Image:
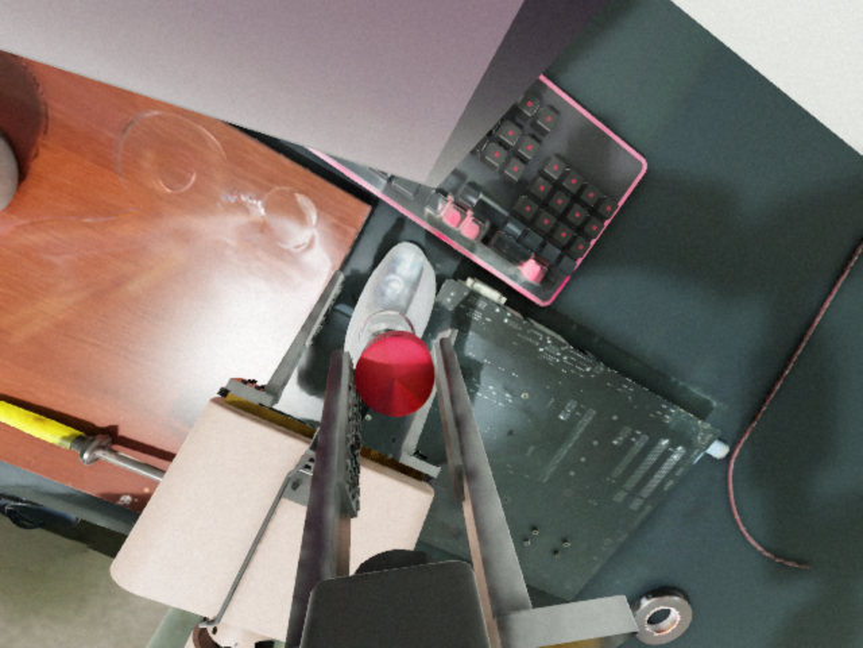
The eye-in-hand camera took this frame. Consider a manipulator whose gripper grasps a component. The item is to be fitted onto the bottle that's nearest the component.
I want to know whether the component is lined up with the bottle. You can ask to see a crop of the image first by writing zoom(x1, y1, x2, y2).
zoom(330, 300, 470, 440)
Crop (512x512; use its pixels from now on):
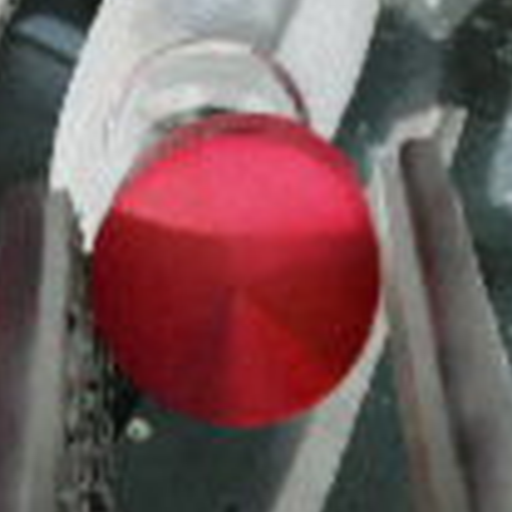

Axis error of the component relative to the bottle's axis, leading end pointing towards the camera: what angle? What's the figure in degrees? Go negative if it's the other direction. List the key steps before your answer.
If it were straight, the component would be seen about 20° from end-on
It's seen about 12° from end-on
Its tail end leans 20 - 12 = 8° towards the camera, so its leading end points away from the camera
Answer: -8
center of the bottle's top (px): (205, 176)
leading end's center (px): (241, 246)
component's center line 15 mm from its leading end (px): (238, 277)
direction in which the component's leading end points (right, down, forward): [-0.06, -0.11, 0.99]
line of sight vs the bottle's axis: 17 degrees
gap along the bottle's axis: 24.9 mm
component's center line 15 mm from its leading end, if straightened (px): (240, 297)
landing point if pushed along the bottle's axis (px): (243, 179)
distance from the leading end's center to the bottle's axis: 4.8 mm
